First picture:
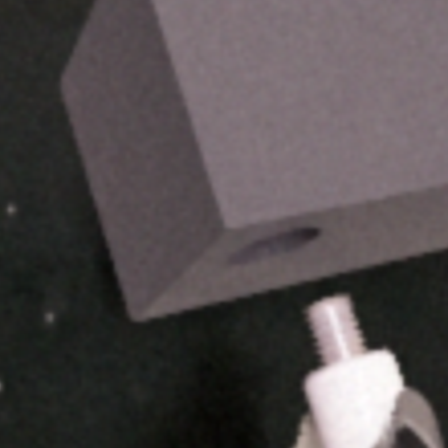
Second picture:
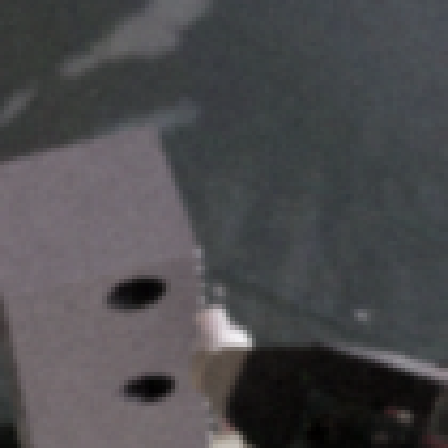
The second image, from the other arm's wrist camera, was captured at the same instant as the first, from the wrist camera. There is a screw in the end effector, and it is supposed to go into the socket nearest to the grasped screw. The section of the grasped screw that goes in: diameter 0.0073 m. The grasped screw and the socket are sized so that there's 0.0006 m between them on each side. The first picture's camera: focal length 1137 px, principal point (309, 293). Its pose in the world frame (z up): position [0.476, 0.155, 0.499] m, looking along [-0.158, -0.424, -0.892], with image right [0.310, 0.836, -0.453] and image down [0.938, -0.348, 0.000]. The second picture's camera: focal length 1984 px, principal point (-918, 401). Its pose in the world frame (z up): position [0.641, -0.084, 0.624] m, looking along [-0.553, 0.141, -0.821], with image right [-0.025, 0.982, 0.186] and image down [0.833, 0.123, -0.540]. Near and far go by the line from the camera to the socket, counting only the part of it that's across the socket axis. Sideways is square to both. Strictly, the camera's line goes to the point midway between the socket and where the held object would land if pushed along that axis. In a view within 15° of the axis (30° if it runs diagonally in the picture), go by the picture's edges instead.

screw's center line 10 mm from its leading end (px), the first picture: (366, 426)
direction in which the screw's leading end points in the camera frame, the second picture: [0.04, -0.84, 0.55]

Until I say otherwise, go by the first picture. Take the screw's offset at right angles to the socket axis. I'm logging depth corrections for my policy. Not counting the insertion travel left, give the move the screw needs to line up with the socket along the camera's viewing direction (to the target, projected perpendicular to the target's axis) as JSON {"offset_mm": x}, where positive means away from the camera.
{"offset_mm": 8.0}
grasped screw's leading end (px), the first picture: (325, 300)
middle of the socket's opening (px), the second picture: (136, 294)
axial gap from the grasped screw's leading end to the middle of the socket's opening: 6.8 mm
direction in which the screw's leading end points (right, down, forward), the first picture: [-0.31, -0.94, 0.14]
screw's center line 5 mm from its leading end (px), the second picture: (219, 339)
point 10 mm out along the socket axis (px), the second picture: (154, 347)
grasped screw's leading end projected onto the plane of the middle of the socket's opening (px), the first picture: (297, 216)
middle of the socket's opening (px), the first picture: (272, 247)
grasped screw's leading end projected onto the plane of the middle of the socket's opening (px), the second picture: (196, 275)
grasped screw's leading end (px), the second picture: (210, 312)
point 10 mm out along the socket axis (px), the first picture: (309, 360)
